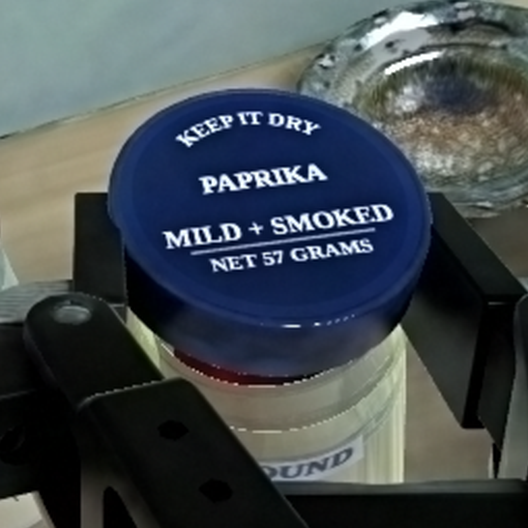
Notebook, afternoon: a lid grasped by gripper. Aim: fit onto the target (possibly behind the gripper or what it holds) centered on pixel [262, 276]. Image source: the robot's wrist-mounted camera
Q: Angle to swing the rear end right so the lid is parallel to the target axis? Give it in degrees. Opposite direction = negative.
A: -12
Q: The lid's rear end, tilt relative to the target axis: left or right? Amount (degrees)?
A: right, 12°
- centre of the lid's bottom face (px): (258, 244)
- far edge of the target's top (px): (247, 177)
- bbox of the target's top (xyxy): [131, 176, 402, 395]
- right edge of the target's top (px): (400, 258)
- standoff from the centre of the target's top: 7.7 mm
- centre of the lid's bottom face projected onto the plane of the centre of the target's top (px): (262, 272)
